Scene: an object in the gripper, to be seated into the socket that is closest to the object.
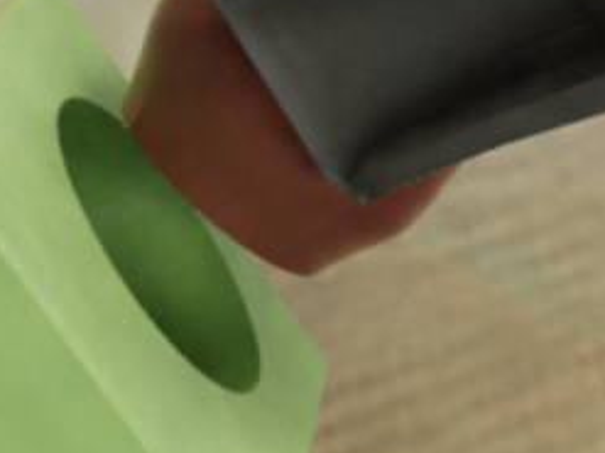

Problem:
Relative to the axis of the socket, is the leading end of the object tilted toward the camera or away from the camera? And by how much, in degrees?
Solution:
Away, 1 degree

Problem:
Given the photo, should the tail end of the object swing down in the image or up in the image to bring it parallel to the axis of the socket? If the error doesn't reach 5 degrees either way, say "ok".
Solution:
Down

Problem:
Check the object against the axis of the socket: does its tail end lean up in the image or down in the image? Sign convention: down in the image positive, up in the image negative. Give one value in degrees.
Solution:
-15

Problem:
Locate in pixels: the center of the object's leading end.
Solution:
(223, 184)

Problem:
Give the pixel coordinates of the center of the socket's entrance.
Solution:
(162, 244)

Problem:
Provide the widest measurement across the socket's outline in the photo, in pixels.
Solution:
345 px

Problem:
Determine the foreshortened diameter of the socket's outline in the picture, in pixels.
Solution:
99 px

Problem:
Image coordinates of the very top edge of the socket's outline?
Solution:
(68, 98)

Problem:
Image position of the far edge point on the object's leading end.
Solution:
(252, 165)

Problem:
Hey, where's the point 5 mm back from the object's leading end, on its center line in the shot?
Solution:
(256, 146)

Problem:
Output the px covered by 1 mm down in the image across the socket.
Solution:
10.5

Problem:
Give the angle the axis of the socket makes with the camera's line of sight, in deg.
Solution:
73 degrees

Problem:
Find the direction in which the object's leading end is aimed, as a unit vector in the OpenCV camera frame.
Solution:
[-0.65, 0.69, 0.33]

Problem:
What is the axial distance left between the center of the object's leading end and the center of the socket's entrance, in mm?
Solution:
7.3 mm

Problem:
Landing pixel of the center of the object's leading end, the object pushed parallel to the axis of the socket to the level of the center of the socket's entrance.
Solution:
(161, 224)

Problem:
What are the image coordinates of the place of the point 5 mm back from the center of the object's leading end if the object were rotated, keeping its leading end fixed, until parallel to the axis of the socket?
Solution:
(265, 157)
